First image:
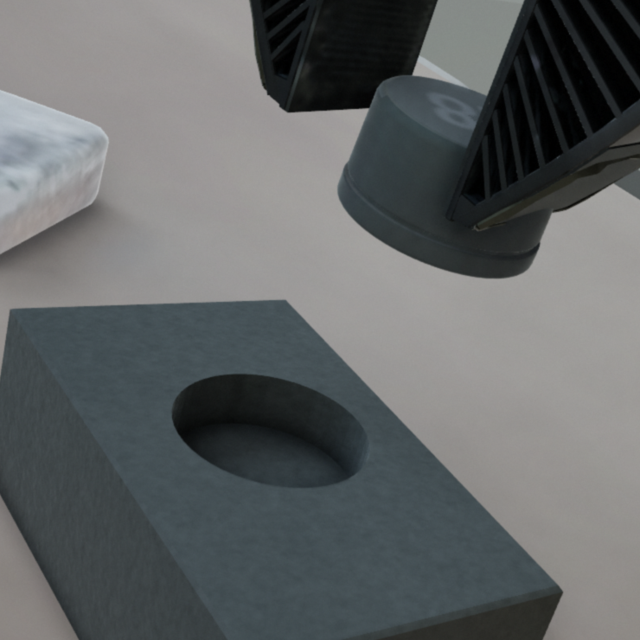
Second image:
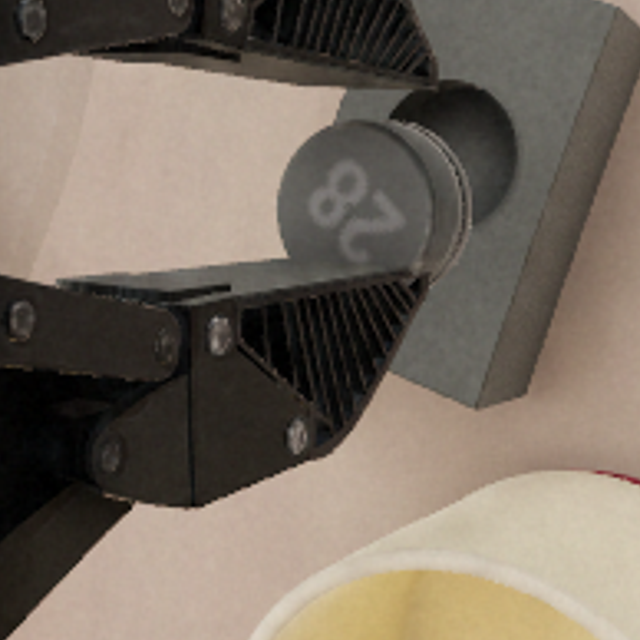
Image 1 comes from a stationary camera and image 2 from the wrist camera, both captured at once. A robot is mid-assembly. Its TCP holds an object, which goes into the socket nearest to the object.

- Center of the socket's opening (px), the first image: [272, 427]
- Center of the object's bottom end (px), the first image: [435, 224]
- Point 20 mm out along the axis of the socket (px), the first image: [301, 321]
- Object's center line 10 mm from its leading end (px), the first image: [459, 164]
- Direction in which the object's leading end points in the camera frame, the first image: [-0.37, 0.81, 0.46]
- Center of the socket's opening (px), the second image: [445, 155]
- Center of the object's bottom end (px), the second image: [392, 209]
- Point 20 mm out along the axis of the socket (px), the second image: [407, 145]
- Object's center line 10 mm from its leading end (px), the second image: [369, 210]
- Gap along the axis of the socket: 42.0 mm
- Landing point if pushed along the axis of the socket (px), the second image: [474, 219]
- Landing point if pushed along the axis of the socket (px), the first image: [362, 456]
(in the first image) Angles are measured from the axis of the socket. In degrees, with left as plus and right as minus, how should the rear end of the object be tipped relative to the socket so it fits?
+4°
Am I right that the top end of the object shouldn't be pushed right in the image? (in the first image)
Yes
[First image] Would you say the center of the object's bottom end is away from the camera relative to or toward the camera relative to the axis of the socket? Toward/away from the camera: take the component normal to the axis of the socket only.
Toward
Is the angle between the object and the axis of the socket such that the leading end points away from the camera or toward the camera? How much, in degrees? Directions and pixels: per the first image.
1° away
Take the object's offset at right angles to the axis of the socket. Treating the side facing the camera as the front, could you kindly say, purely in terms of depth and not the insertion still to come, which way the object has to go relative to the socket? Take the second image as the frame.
Toward the back
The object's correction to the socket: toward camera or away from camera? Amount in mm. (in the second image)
Away from camera, 9.4 mm.
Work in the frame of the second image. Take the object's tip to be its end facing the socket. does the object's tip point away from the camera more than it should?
yes
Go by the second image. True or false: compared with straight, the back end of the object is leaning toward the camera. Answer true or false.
true
